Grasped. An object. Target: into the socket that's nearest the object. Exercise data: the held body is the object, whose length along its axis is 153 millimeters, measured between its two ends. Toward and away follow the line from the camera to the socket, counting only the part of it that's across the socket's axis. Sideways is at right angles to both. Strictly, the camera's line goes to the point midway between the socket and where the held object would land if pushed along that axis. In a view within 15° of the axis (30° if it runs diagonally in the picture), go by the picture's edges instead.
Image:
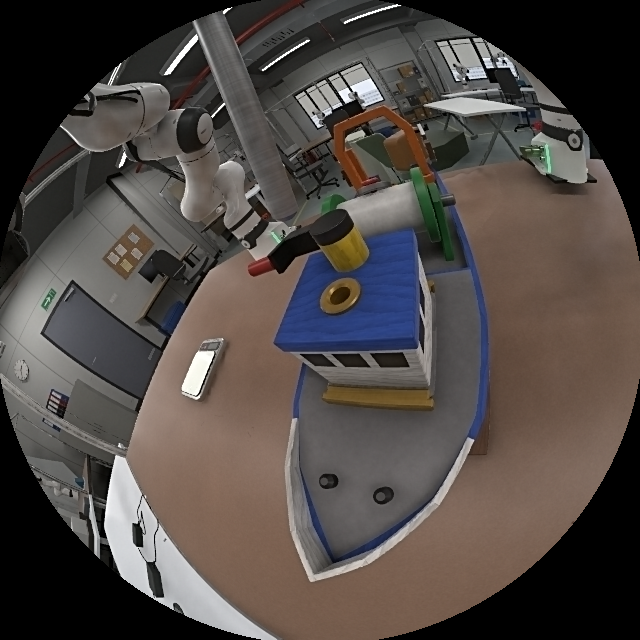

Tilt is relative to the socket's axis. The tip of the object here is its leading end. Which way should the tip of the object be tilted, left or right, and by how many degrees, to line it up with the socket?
Right, 15.3 degrees

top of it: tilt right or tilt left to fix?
left

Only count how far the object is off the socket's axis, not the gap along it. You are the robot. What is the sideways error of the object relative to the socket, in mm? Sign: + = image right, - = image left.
+1.6 mm

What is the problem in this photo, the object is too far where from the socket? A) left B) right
B
